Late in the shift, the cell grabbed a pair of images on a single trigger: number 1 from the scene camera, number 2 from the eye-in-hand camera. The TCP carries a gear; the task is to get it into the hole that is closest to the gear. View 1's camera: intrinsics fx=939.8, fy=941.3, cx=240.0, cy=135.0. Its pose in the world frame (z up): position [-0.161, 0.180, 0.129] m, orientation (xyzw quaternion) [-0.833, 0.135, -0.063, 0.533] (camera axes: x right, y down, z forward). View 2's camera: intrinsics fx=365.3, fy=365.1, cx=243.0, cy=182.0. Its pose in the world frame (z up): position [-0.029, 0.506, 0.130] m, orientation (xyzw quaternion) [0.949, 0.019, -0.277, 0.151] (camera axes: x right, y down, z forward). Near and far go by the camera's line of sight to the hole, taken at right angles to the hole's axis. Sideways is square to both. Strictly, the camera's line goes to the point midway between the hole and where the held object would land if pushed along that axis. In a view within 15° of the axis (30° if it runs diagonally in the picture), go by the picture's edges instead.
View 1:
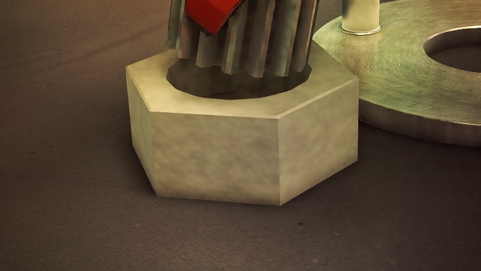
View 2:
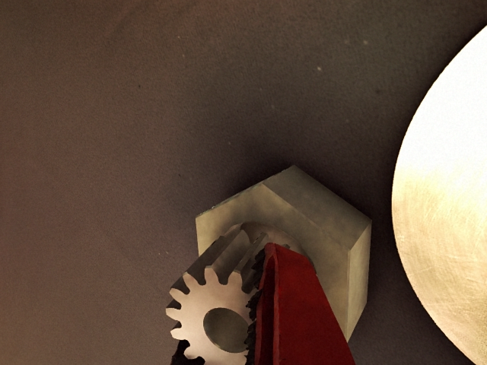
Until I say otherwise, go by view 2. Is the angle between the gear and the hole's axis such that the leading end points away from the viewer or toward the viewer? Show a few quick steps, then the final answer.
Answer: Leading end at (255, 283)
20 mm back along its center line: (233, 319)
If it were straight, that would be at (223, 315)
The difference has a component of 4.9 px toward the viewer
At about 2.12 px/mm, that's 4.9 / 2.12 = 2.3 mm
Its back end leans asin(2.3 / 20) = 7° that way, so its leading end points away from the viewer
=> away

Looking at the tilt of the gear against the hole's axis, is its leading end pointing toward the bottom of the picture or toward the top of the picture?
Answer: up
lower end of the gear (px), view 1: (236, 52)
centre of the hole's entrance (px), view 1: (238, 71)
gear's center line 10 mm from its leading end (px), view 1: (241, 20)
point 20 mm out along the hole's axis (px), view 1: (236, 6)
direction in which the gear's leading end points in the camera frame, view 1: [-0.15, 0.91, 0.38]
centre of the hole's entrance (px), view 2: (264, 276)
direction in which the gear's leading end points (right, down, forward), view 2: [0.36, -0.30, 0.88]
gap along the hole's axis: 5.8 mm
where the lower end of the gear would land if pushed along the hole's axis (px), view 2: (263, 275)
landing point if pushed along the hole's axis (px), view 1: (237, 71)
